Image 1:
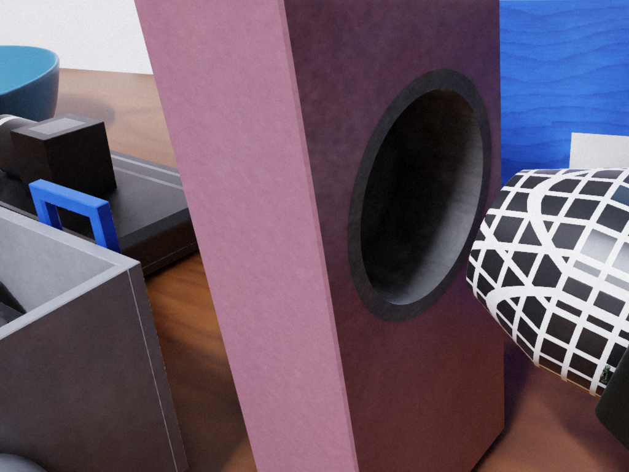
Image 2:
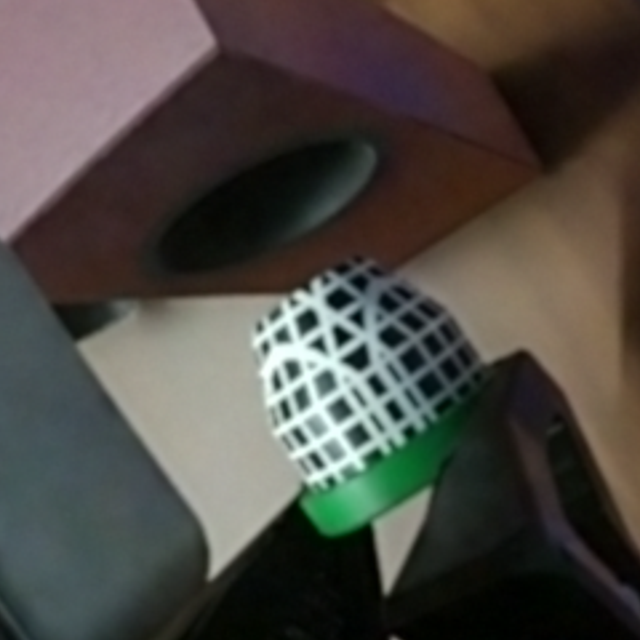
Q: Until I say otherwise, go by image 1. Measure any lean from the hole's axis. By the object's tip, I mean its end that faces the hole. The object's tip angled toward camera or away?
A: toward
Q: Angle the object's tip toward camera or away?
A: away
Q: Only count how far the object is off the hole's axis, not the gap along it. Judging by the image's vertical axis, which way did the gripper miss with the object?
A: Down
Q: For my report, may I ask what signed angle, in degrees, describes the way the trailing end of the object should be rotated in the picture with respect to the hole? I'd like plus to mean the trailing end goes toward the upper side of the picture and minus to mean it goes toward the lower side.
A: +9.1°
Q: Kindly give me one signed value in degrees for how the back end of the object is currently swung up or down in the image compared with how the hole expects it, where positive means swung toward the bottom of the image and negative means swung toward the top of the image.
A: +9.1°
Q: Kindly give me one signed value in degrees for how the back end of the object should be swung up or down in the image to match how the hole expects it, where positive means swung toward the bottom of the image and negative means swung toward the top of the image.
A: -9.1°
